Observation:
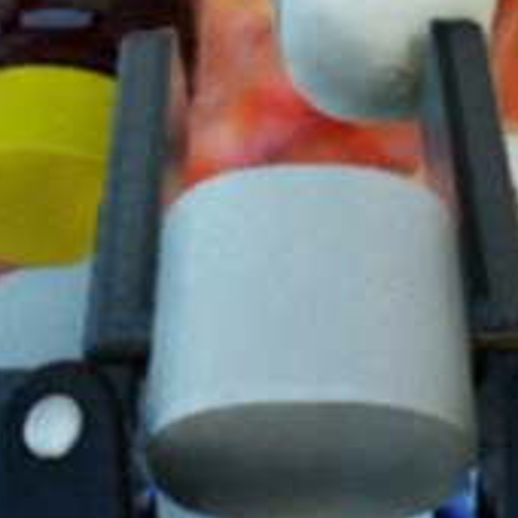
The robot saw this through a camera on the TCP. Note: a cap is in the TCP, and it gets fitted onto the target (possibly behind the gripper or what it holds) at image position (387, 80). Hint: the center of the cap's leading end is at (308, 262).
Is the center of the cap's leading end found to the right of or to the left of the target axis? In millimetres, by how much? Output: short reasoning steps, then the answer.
Leading end at (308, 262), target at (387, 80)
Gap along the axis ≈ 22.1 mm
Pushed straight on, it lands at (308, 90)
Its miss has a component of 79.4 px to the left
Scale that way ≈ 8.09 px/mm
Offset = 79.4 / 8.09 = 9.8 mm
Answer: 9.8 mm left
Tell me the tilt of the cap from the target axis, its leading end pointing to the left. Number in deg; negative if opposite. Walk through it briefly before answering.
Leading end at (308, 262)
20 mm back along its center line: (309, 468)
If it were straight, that would be at (308, 466)
The difference has a component of 1.1 px to the right
At about 10.44 px/mm, that's 1.1 / 10.44 = 0.1 mm
Its back end leans asin(0.1 / 20) = 0° that way
Answer: 0
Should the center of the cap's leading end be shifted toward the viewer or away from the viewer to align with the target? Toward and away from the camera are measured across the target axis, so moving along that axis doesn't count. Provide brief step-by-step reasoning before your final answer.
Leading end at (308, 262), target at (387, 80)
Gap along the axis ≈ 22.1 mm
Pushed straight on, it lands at (308, 90)
Its miss has a component of 8.4 px away from the viewer
Scale that way ≈ 4.57 px/mm
Offset = 8.4 / 4.57 = 1.8 mm
Answer: toward
